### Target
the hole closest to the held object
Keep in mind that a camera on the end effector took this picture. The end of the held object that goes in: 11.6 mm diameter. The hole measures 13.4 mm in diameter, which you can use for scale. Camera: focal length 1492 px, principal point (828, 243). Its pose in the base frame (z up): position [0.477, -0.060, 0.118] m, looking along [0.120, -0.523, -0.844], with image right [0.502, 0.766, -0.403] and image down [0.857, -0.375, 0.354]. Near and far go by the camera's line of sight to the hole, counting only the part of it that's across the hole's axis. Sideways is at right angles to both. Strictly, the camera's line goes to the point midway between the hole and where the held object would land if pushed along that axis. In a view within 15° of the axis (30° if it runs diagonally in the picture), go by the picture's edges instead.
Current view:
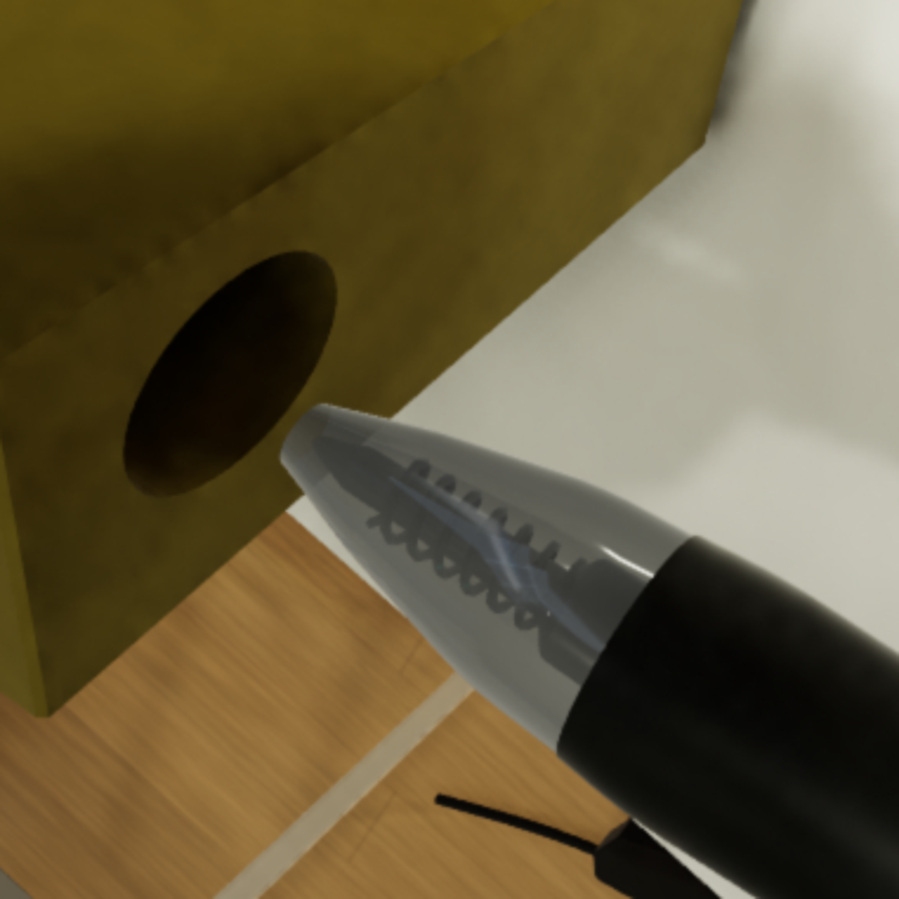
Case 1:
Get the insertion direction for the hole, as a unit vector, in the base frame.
[-0.82, -0.57, 0.00]
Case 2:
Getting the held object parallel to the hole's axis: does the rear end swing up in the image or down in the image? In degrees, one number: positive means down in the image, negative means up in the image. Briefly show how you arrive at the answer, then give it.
Leading end at (305, 434)
20 mm back along its center line: (673, 671)
If it were straight, that would be at (670, 674)
The difference has a component of 4.4 px up in the image
At about 24.34 px/mm, that's 4.4 / 24.34 = 0.2 mm
Its rear end leans asin(0.2 / 20) = 1° that way, so its leading end points down in the image
Answer: 1
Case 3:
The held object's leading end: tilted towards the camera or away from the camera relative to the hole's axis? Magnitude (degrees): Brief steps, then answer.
If it were straight, the held object would be seen about 66° from end-on
It's seen about 67° from end-on
Its rear end leans 67 - 66 = 1° away from the camera, so its leading end points towards the camera
Answer: Towards, 1 degree
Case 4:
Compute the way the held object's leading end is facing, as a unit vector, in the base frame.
[-0.83, -0.56, 0.02]
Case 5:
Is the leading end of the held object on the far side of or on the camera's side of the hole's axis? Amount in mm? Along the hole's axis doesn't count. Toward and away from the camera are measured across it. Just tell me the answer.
Camera's side, 2.1 mm
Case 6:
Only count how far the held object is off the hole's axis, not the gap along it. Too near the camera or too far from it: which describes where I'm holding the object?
Too near the camera.
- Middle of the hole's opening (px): (237, 374)
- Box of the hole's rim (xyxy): [124, 251, 337, 496]
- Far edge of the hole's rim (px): (288, 408)
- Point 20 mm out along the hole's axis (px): (580, 599)
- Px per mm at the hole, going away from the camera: 10.0
